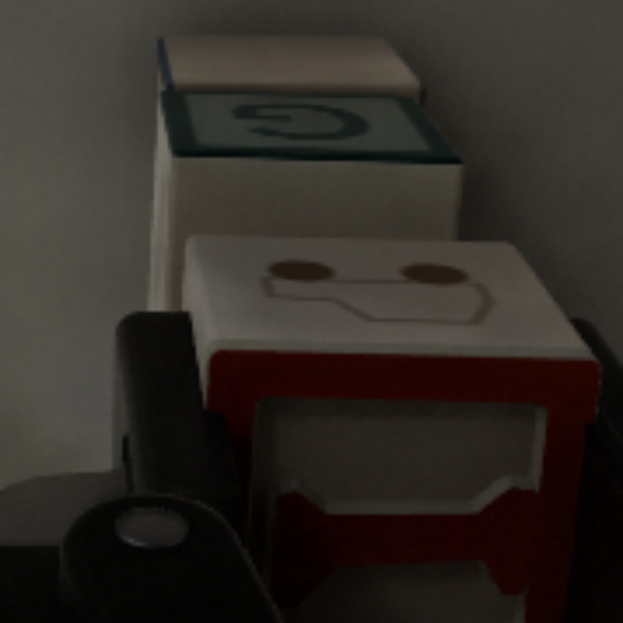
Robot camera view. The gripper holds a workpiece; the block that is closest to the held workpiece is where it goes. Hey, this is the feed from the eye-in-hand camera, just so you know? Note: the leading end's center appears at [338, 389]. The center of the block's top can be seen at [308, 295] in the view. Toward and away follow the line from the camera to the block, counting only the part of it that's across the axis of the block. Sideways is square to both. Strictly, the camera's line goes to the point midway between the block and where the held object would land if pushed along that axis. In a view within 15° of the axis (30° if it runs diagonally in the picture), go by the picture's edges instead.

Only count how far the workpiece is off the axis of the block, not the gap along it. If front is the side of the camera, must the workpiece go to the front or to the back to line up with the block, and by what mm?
To the front, 1.7 mm.

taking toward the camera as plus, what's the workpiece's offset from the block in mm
-1.7 mm

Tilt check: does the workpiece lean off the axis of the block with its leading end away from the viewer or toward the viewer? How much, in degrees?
1° toward
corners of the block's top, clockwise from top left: [169, 149], [468, 158], [441, 435], [156, 426]
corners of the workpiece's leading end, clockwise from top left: [185, 231], [516, 240], [484, 539], [170, 530]
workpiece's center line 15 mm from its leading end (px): [362, 455]
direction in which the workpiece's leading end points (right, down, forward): [0.02, -0.32, 0.95]
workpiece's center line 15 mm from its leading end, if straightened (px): [361, 453]
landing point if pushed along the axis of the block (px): [310, 311]
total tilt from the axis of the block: 1°
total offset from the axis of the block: 1.8 mm
